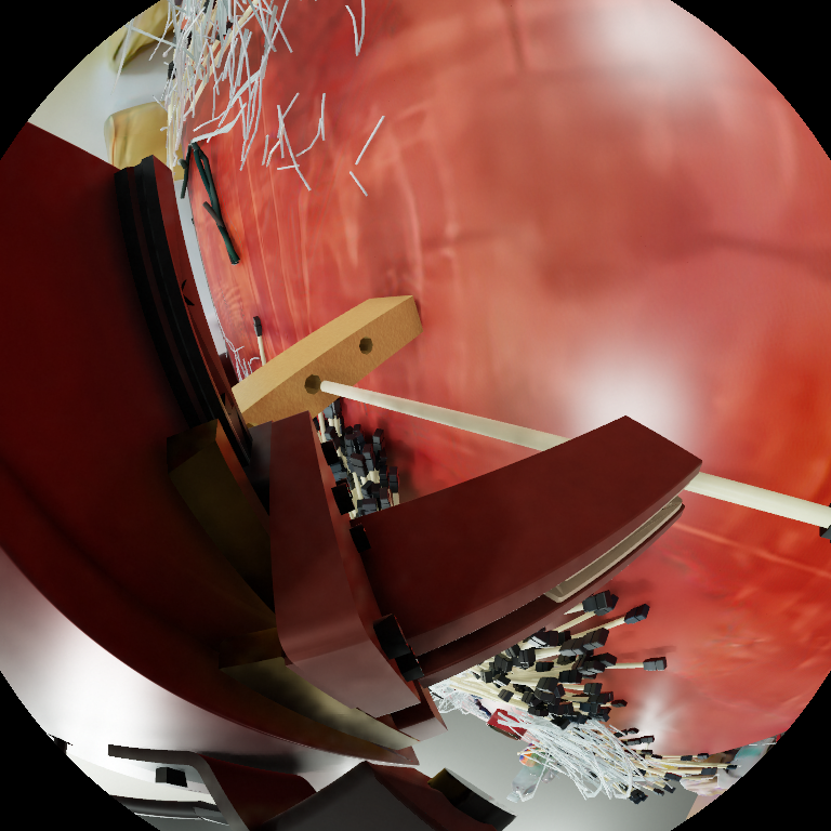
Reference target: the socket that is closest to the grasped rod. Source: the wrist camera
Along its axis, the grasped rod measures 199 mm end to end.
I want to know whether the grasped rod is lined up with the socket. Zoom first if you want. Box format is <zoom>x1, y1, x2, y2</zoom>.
<zoom>280, 340, 390, 450</zoom>
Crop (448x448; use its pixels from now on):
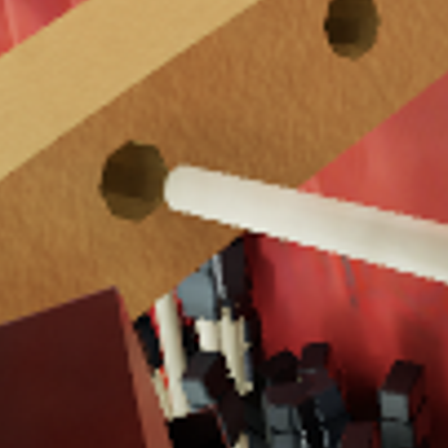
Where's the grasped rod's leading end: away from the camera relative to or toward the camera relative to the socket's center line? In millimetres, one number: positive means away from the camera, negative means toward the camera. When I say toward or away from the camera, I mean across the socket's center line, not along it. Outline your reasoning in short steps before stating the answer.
Leading end at (183,188), socket at (134,181)
Gap along the axis ≈ 7.4 mm
Pushed straight in, it lands at (146,180)
Its miss has a component of 11.4 px away from the camera
Scale that way ≈ 7.51 px/mm
Offset = 11.4 / 7.51 = 1.5 mm
=> 1.5
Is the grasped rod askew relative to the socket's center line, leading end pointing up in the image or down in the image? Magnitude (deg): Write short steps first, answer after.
Leading end at (183,188)
30 mm back along its center line: (369,234)
If it were straight, that would be at (371,227)
The difference has a component of 7.0 px down in the image
At about 11.02 px/mm, that's 7.0 / 11.02 = 0.6 mm
Its rear end leans asin(0.6 / 30) = 1° that way, so its leading end points up in the image
=> 1 deg up
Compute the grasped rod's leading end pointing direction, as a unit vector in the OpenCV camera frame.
[-0.75, -0.20, 0.63]
